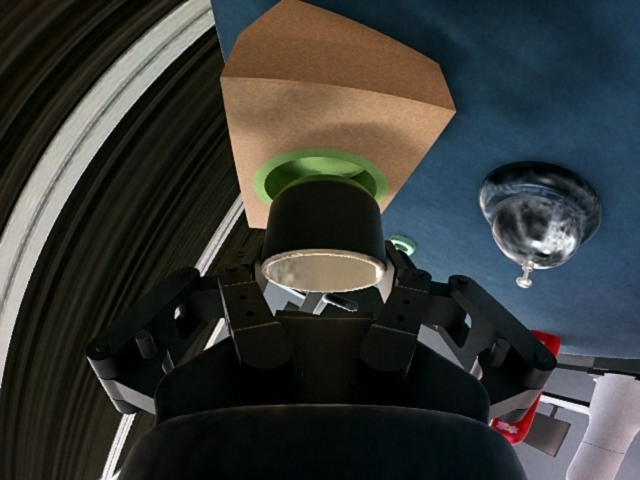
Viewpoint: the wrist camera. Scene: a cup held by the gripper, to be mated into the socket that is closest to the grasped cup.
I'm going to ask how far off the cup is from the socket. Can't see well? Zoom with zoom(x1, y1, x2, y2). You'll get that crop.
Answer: zoom(210, 100, 440, 330)
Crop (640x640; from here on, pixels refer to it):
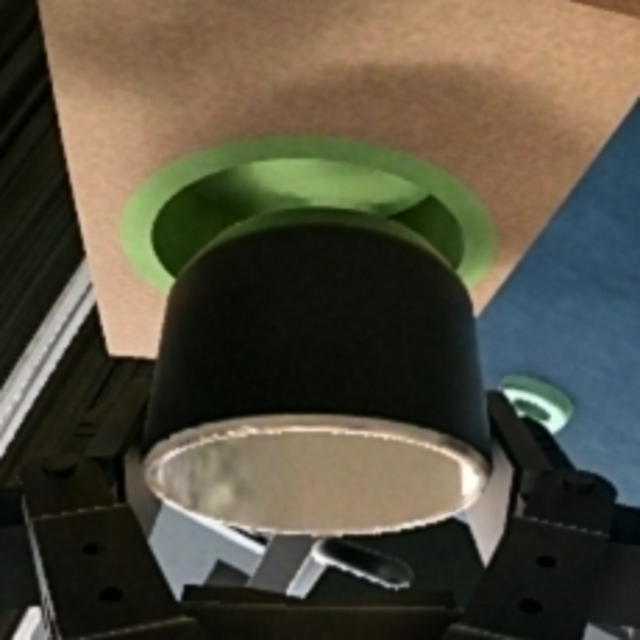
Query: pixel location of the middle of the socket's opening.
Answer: [307, 252]
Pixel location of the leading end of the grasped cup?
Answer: [320, 281]
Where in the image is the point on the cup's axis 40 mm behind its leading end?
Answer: [316, 482]
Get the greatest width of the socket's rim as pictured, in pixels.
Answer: 314 px
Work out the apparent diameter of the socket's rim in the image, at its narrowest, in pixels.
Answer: 160 px
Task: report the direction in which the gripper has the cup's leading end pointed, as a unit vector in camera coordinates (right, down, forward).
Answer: [0.03, -0.90, 0.43]
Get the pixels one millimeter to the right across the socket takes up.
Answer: 5.1
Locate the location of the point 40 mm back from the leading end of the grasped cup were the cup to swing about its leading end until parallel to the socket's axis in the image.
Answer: [313, 487]
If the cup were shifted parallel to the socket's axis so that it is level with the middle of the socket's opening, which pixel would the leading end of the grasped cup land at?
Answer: [321, 251]
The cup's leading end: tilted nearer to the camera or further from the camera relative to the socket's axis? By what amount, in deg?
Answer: further, 5 degrees
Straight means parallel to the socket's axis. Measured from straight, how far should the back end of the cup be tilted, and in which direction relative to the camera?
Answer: 5°, away from the camera
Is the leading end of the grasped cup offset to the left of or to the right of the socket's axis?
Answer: right
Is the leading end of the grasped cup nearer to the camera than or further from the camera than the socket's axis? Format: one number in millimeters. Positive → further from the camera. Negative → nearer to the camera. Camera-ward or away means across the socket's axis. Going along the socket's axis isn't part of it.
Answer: -1
